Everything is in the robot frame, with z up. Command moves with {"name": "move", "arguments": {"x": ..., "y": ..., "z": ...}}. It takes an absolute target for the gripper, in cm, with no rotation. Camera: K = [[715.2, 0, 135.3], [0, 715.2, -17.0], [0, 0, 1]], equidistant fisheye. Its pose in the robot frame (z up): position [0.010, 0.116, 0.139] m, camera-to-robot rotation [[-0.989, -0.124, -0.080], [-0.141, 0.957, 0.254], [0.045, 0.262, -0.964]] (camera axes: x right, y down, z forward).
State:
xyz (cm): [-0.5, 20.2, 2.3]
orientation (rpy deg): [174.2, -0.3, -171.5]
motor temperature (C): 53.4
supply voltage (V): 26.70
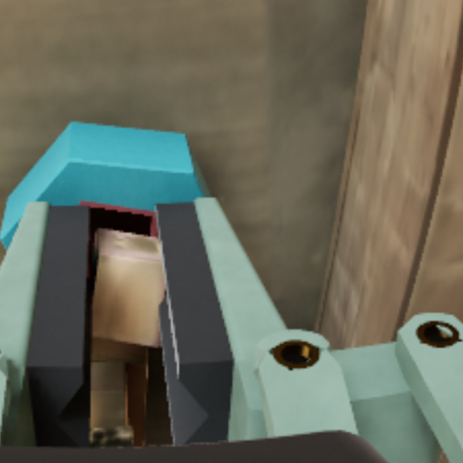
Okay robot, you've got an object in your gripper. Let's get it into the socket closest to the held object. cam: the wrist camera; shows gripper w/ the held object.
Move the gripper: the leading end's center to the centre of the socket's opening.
{"name": "move", "arguments": {"x": -0.3, "y": 19.8, "z": 2.0}}
